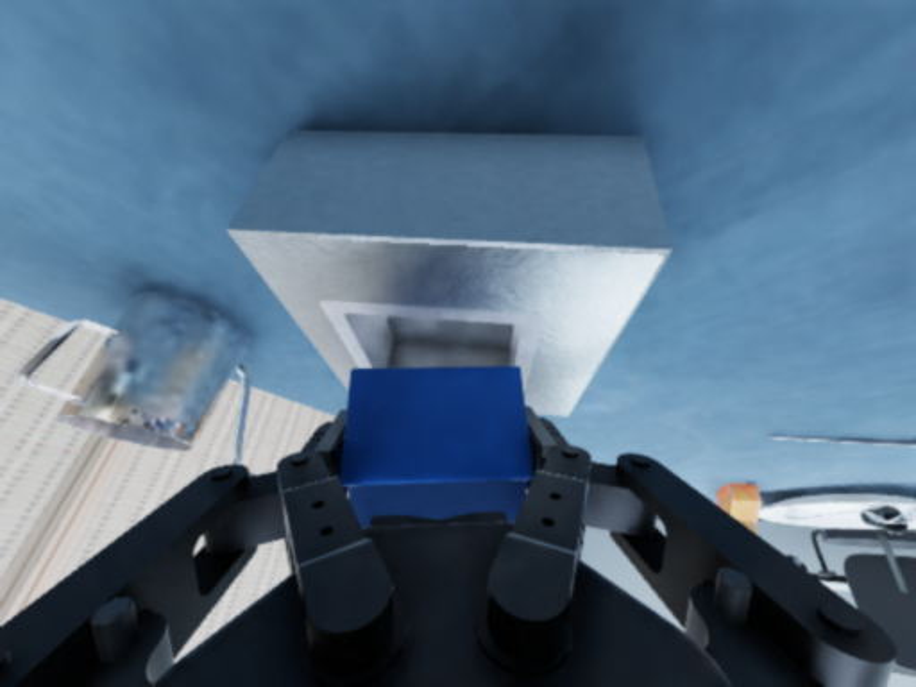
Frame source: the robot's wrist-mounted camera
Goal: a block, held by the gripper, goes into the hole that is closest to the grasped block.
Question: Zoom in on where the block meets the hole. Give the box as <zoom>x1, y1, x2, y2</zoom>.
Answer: <zoom>220, 210, 550, 540</zoom>
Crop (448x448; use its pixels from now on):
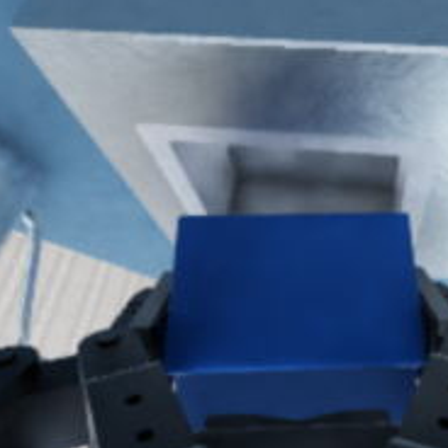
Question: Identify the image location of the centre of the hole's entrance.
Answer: [297, 206]
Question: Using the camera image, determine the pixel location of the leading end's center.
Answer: [294, 249]
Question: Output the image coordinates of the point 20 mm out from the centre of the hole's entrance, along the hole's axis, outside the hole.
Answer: [287, 266]
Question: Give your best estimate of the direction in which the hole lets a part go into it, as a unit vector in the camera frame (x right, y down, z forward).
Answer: [0.11, -0.85, 0.51]
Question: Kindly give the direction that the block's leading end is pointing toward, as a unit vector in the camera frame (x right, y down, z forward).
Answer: [-0.04, -0.90, 0.43]
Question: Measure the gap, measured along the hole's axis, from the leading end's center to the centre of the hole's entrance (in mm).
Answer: 9 mm
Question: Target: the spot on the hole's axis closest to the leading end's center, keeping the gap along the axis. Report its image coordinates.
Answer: [293, 232]
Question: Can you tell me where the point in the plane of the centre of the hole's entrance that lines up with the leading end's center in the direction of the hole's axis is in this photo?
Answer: [298, 224]
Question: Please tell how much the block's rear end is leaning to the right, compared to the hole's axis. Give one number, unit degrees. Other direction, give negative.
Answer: 9
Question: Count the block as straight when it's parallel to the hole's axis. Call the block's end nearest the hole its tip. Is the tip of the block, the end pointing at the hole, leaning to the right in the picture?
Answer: No
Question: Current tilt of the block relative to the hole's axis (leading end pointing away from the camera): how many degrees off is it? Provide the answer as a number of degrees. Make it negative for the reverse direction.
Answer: -4
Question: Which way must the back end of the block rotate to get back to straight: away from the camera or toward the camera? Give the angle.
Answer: Toward the camera, 4°
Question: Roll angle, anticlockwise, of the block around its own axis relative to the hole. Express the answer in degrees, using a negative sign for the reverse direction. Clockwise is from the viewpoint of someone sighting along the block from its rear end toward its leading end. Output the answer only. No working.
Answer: -6
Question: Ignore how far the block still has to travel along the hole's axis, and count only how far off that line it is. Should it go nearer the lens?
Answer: Yes
